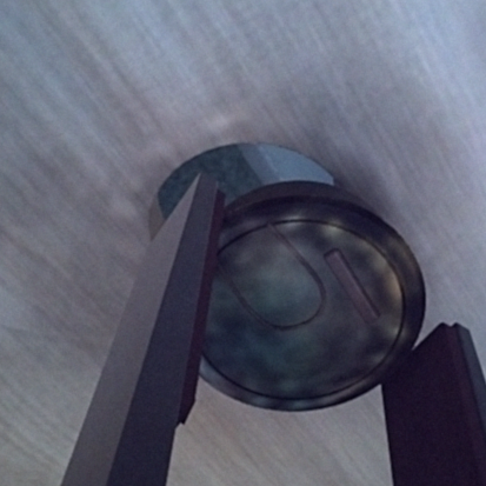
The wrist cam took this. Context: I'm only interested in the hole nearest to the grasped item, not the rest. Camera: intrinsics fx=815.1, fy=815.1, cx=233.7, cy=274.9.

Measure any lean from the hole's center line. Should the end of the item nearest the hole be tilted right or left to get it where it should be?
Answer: right
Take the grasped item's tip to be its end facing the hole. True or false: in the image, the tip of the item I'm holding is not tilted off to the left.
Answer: False
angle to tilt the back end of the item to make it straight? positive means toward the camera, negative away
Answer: -8°
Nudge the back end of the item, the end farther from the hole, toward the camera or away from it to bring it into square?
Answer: Away from it
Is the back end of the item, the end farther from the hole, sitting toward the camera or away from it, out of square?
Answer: Toward the camera
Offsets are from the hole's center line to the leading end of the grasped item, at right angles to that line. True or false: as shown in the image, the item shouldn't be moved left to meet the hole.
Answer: False
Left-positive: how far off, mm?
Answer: -10 mm
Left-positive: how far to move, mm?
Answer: 10 mm
